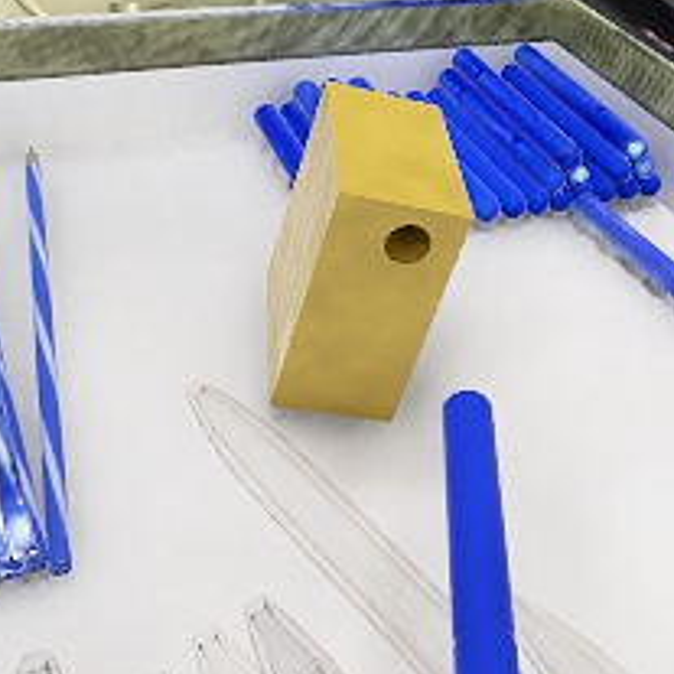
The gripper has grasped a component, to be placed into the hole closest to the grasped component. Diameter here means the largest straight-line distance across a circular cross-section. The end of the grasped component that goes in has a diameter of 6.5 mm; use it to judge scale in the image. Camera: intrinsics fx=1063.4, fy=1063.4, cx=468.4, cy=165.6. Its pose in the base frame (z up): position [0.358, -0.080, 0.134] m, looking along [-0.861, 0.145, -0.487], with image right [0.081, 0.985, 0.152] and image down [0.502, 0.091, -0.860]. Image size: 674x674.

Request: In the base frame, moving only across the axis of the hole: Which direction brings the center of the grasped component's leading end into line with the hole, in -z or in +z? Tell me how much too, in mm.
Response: 1.3 mm +z
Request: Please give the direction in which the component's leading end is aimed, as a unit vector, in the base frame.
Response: [-1.00, 0.02, 0.02]
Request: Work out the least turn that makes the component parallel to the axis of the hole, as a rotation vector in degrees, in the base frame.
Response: [0, -1, 7]
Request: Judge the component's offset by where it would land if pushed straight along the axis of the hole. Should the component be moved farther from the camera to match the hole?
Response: No
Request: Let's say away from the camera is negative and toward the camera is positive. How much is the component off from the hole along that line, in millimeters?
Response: -2.3 mm
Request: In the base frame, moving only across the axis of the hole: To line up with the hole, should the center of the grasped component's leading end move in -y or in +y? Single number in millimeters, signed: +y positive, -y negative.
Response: -3.6
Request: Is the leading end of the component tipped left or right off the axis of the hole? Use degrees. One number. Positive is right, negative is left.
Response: +7
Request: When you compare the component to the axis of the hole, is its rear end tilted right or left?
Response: left
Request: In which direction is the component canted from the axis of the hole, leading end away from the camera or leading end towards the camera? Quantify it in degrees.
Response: 1° away
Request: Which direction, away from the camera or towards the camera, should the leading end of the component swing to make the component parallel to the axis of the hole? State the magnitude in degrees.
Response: 1° towards
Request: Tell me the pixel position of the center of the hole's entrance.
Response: (407,244)
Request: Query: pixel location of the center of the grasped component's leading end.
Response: (466,407)
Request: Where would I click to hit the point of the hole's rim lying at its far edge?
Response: (412,263)
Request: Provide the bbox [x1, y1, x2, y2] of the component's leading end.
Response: [441, 388, 492, 425]
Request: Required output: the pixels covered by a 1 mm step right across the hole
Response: 6.5
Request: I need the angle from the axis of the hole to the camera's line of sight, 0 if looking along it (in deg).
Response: 36
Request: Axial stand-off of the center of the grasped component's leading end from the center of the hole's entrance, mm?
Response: 34.6 mm
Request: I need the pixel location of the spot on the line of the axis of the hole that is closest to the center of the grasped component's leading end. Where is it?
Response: (441,399)
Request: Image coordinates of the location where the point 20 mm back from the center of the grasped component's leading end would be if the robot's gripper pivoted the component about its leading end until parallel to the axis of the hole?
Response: (496,531)
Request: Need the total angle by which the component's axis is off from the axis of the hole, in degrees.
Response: 7
